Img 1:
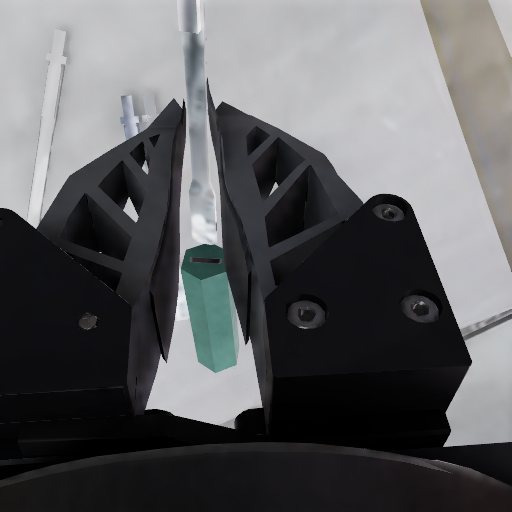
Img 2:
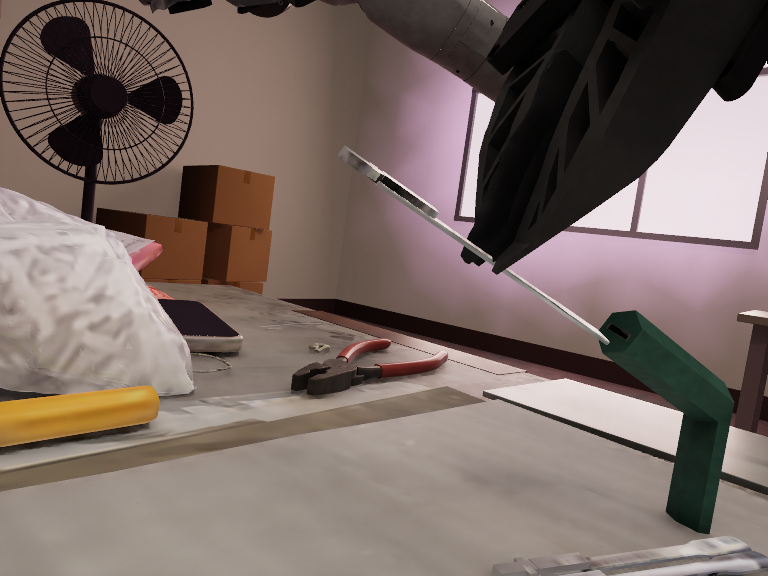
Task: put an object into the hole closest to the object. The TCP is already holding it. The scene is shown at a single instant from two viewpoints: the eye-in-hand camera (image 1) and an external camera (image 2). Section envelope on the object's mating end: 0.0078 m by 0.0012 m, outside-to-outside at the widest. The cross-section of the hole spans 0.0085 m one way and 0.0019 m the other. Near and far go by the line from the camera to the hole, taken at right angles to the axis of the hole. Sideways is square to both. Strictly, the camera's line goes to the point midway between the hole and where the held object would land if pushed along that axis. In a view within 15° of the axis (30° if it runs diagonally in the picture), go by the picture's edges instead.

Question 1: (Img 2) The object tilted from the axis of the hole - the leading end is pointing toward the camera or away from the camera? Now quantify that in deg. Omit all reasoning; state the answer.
toward, 3°

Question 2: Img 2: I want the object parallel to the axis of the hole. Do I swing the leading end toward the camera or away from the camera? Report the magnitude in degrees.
away, 3°

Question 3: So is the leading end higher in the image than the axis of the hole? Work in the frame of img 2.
no

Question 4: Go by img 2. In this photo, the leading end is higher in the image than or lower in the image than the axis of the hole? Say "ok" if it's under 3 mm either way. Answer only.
lower

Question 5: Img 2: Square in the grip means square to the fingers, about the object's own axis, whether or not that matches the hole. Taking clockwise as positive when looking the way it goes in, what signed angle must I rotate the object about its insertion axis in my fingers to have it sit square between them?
-21°

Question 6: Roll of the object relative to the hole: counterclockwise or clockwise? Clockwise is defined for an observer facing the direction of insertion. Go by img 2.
clockwise

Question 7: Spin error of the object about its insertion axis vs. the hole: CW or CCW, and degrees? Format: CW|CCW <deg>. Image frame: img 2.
CW 10

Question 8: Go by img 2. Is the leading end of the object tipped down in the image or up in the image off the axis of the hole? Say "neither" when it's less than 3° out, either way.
neither

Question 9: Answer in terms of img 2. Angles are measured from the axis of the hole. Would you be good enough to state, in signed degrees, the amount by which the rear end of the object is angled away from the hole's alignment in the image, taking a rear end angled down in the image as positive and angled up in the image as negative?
+2°
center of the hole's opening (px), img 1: (205, 260)
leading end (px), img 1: (204, 242)
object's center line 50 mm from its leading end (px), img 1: (196, 94)
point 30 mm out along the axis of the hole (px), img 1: (194, 183)
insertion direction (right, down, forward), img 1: [0.03, 0.68, 0.73]
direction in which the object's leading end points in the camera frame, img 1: [-0.02, 0.70, 0.71]
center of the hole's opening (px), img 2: (618, 331)
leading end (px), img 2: (604, 339)
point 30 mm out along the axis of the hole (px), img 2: (553, 280)
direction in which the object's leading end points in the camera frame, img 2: [0.80, 0.49, 0.34]
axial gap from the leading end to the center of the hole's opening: 3.1 mm
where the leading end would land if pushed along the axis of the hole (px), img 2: (611, 343)
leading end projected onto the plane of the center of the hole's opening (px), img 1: (205, 249)
